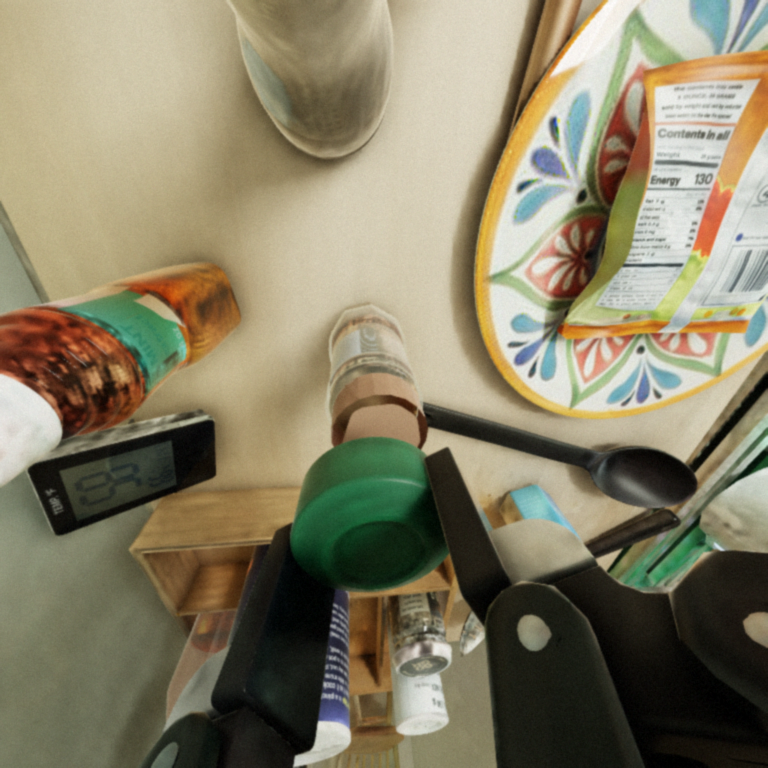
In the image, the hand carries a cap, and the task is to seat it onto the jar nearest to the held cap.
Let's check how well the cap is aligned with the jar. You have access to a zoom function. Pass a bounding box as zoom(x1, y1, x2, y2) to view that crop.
zoom(250, 350, 520, 620)
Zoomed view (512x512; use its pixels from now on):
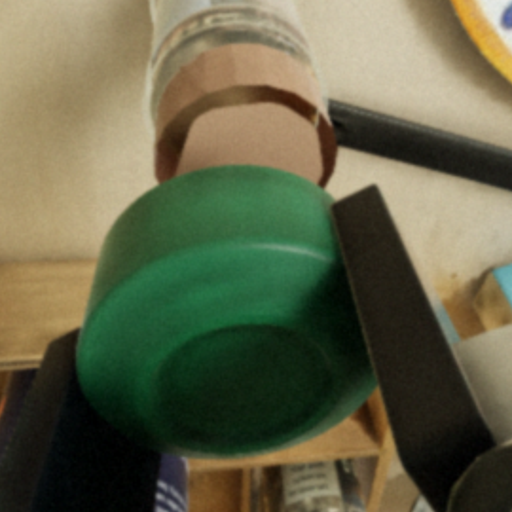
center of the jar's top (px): (249, 167)
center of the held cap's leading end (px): (231, 270)
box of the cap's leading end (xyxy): [97, 162, 358, 359]
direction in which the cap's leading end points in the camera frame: [-0.11, -0.44, 0.89]
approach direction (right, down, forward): [-0.10, -0.49, 0.86]
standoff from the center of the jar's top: 24 mm
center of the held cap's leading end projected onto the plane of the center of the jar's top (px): (223, 169)

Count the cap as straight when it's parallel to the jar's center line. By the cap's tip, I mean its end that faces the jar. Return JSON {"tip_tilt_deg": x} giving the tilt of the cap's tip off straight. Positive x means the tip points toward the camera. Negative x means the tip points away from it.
{"tip_tilt_deg": -4}

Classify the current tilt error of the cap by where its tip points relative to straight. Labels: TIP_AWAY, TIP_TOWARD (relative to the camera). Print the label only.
TIP_AWAY

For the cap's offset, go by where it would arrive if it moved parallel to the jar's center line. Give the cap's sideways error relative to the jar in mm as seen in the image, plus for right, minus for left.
-5 mm

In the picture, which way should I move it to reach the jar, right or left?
right
